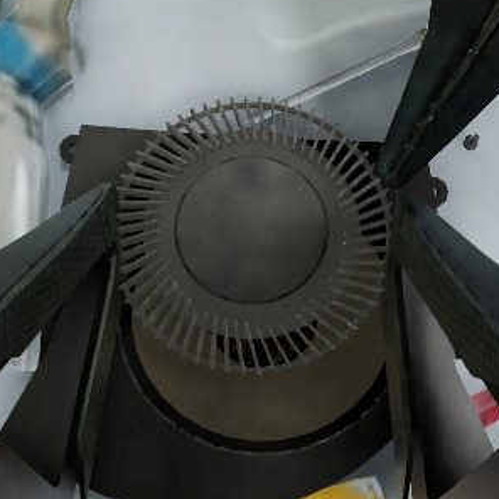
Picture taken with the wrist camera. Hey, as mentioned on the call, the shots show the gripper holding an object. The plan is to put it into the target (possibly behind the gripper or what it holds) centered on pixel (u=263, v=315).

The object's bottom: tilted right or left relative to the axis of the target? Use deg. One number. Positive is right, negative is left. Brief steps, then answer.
Bottom at (251, 232)
10 mm back along its center line: (250, 223)
If it were straight, that would be at (250, 223)
The difference has a component of 0.1 px right
At about 5.29 px/mm, that's 0.1 / 5.29 = 0.0 mm
Its back end leans asin(0.0 / 10) = 0° that way
So: 0
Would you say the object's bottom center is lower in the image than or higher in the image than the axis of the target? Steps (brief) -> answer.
Bottom at (251, 232), target at (263, 315)
Gap along the axis ≈ 2.7 mm
Pushed straight in, it lands at (251, 234)
Its miss has a component of 81.0 px toward the top of the picture
Scale that way ≈ 4.63 px/mm
Offset = 81.0 / 4.63 = 17.5 mm
So: higher
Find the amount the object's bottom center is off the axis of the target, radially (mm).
17.7
